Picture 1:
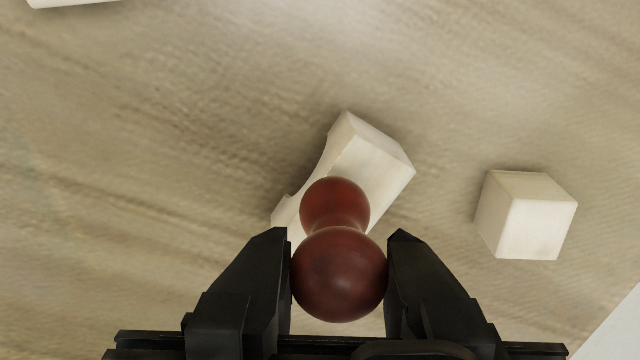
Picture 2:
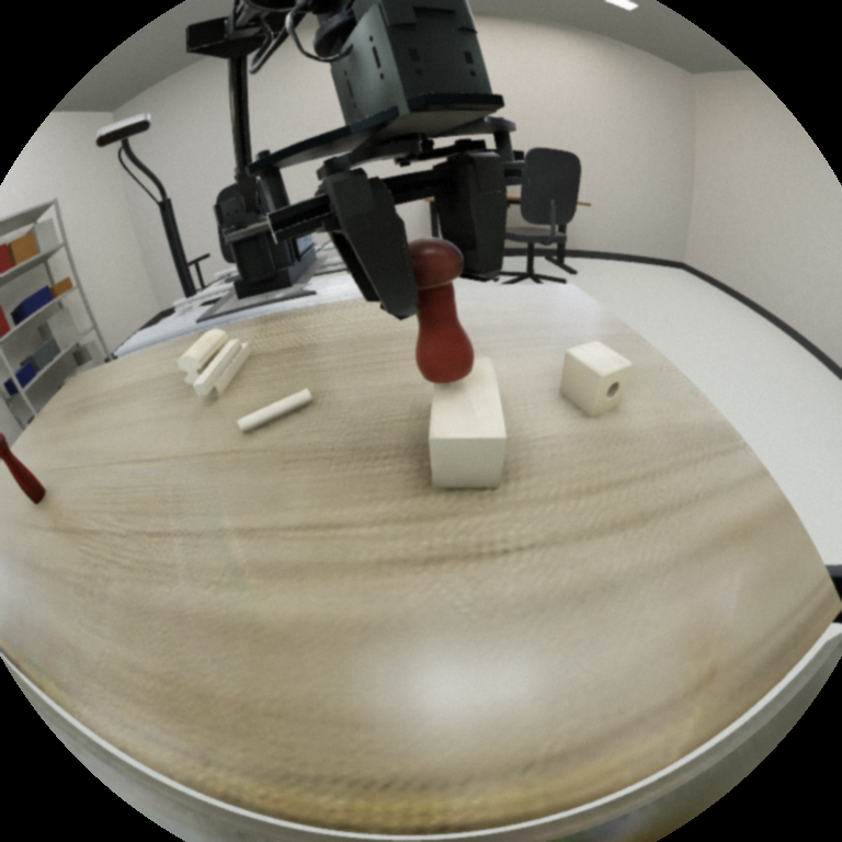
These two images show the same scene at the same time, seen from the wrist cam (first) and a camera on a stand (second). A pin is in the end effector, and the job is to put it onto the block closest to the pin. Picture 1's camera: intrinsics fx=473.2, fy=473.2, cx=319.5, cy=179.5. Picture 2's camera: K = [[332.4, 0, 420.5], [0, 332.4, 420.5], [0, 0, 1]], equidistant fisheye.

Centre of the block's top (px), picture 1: [341, 213]
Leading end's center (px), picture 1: [334, 203]
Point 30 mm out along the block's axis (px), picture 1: [352, 259]
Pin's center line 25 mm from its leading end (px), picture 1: [336, 236]
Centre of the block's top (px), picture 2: [466, 390]
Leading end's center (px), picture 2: [447, 369]
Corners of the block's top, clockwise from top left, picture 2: [435, 357], [493, 356], [507, 437], [428, 438]
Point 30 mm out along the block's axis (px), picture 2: [465, 328]
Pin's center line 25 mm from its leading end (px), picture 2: [437, 317]
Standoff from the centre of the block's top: 8 mm
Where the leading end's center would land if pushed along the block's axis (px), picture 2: [448, 383]
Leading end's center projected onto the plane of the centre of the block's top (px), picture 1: [332, 194]

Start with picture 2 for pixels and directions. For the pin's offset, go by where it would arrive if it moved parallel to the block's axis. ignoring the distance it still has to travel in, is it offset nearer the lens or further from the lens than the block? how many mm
further from the lens, 5 mm

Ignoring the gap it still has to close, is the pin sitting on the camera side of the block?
No

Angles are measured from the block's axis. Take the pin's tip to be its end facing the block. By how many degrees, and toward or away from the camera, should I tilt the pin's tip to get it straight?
2 degrees, away from the camera.

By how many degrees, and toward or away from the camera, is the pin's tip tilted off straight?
2 degrees, toward the camera.

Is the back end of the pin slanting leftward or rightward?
It slants leftward.

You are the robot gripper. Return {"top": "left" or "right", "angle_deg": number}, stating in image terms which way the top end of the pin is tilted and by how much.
{"top": "left", "angle_deg": 7}

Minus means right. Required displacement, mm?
-8 mm

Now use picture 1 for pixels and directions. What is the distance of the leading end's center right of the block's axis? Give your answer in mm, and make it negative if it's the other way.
-2

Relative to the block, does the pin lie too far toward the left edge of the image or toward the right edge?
It lies too far toward the left edge.

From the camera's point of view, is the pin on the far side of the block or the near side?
The near side

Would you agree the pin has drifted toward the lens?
Yes
